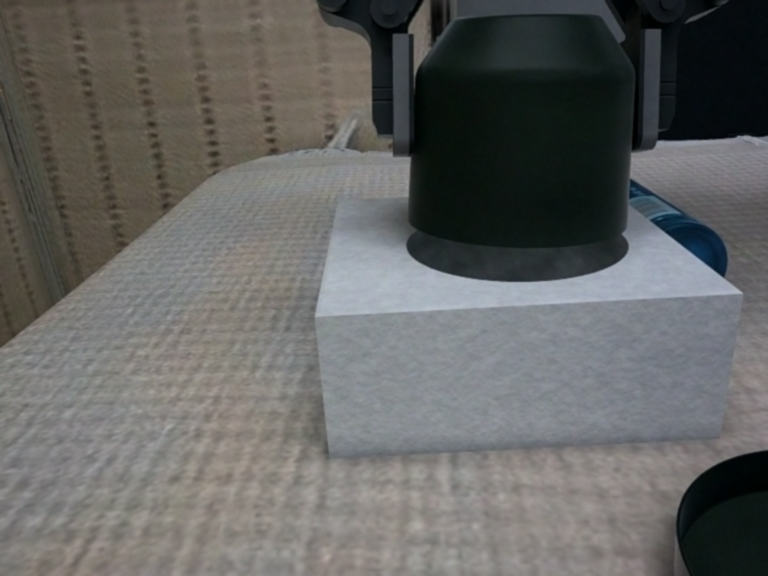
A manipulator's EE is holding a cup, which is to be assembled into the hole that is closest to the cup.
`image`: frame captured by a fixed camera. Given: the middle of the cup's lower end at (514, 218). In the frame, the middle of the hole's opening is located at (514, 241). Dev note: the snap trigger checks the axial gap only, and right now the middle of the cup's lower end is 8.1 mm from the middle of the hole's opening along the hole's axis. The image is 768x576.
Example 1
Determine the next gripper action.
Swing the cup's upper end 3° to the near side, pivoting on its leading end. Move the cup 1 mm to the near side. Then push it straight in.
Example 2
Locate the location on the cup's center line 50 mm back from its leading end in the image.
(522, 70)
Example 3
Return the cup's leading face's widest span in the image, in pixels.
220 px
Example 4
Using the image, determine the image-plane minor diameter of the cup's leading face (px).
52 px
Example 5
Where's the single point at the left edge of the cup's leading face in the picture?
(408, 214)
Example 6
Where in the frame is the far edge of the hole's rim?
(514, 210)
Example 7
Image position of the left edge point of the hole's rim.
(407, 240)
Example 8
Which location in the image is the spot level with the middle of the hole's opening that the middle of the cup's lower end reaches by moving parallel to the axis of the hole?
(513, 239)
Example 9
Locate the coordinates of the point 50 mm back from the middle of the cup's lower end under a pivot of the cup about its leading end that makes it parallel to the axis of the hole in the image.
(517, 71)
